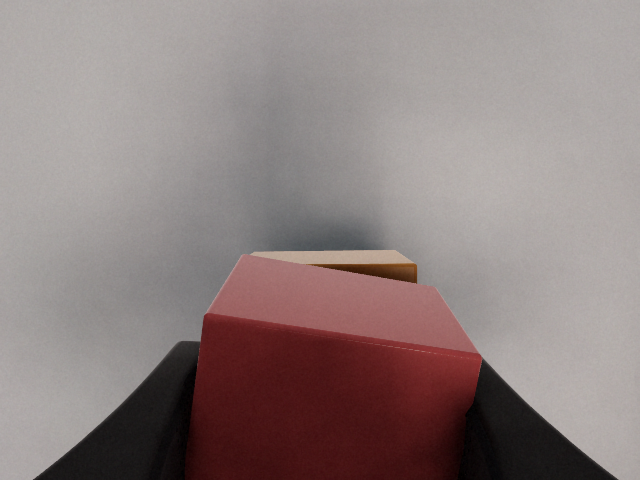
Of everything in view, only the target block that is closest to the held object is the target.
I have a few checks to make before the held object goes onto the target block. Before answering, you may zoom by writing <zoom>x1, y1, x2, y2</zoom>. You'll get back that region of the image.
<zoom>140, 130, 490, 480</zoom>
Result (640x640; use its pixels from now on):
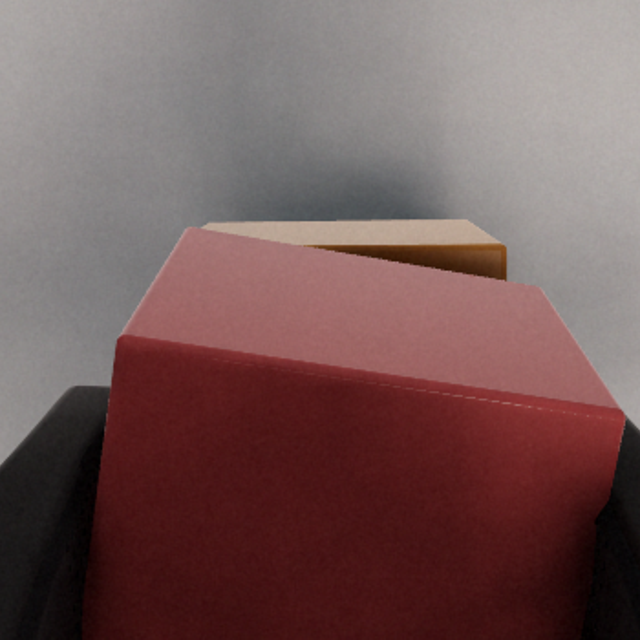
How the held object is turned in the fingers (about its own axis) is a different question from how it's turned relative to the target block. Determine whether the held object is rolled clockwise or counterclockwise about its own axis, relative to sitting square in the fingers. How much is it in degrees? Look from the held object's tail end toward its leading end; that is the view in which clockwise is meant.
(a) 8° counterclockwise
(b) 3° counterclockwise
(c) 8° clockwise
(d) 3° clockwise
c
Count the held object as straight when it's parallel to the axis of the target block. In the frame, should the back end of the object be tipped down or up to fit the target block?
up
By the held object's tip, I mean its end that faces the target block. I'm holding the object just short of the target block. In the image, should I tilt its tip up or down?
Down
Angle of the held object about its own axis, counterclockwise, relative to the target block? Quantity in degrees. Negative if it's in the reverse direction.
-9
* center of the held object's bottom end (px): [337, 425]
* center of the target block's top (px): [340, 411]
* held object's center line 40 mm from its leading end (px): [336, 606]
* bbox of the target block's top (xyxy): [169, 242, 510, 577]
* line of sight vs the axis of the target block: 13°
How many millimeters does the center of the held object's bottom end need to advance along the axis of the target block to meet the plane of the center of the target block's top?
Can't tell exactly when looking along the axis: about 6 to 22 mm. A side view would settle it.
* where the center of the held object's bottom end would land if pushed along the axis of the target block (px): [336, 408]
